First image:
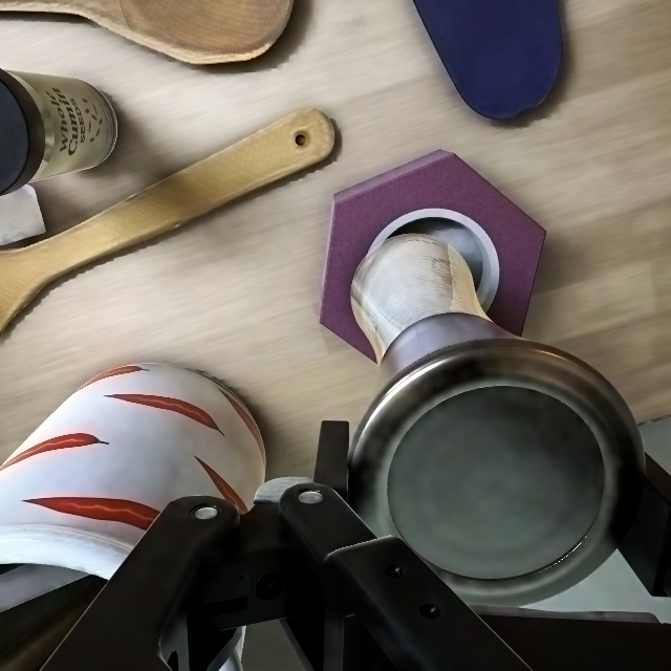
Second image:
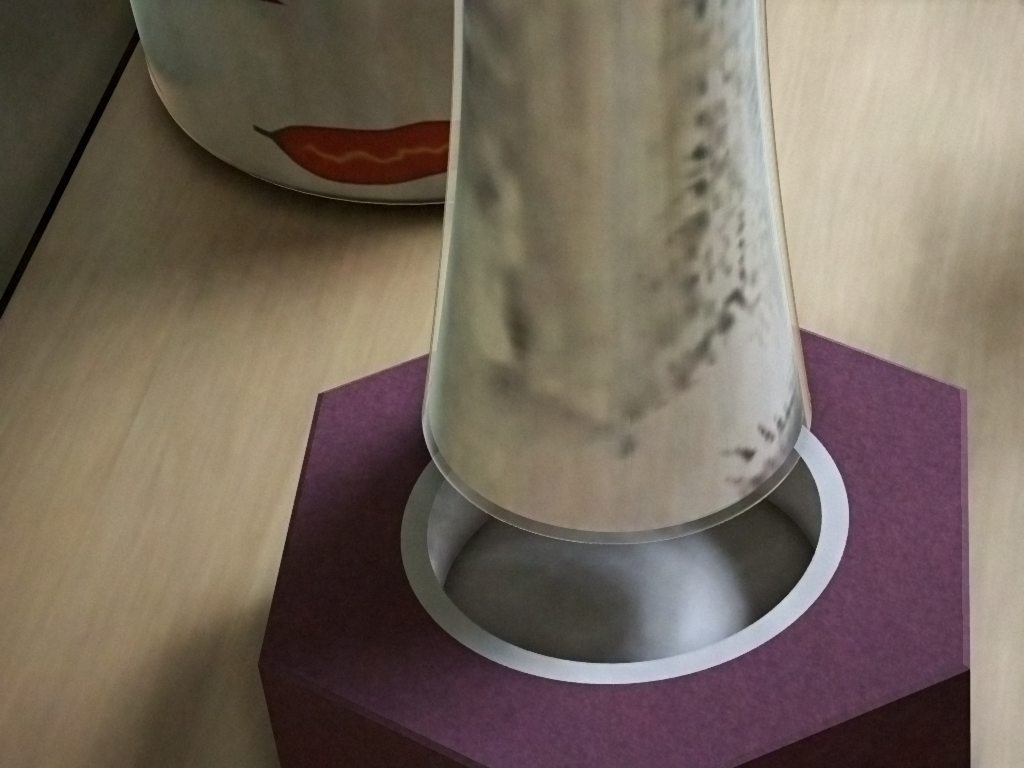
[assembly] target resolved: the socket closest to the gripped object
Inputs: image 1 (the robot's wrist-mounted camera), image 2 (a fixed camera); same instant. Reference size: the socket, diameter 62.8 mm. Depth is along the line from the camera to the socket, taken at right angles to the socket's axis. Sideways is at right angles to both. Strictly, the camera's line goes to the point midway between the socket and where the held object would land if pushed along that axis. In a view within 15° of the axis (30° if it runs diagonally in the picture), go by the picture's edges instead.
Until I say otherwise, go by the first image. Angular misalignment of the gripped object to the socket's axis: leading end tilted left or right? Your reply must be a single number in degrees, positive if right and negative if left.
1

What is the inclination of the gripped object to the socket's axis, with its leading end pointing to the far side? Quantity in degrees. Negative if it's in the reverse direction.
4

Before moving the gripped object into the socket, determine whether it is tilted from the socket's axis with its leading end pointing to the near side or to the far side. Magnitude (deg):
4° to the far side
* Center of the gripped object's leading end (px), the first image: (412, 294)
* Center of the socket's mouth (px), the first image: (430, 278)
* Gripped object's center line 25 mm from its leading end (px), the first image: (417, 306)
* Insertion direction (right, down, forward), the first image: [-0.02, -0.33, 0.94]
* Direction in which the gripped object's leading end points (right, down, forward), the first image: [0.02, -0.28, 0.96]
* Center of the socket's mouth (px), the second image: (623, 520)
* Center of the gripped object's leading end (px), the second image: (616, 415)
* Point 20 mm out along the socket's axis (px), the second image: (613, 427)
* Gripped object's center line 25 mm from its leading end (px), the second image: (614, 293)
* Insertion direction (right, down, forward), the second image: [0.10, 0.75, 0.66]
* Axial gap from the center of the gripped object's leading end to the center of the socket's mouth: 11.0 mm
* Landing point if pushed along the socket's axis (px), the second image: (621, 466)
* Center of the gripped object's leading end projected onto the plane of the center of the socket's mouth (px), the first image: (409, 289)

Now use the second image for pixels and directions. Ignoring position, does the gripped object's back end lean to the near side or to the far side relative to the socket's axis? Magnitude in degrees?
1° to the far side

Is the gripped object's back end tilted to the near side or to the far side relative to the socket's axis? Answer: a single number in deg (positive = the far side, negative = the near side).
1
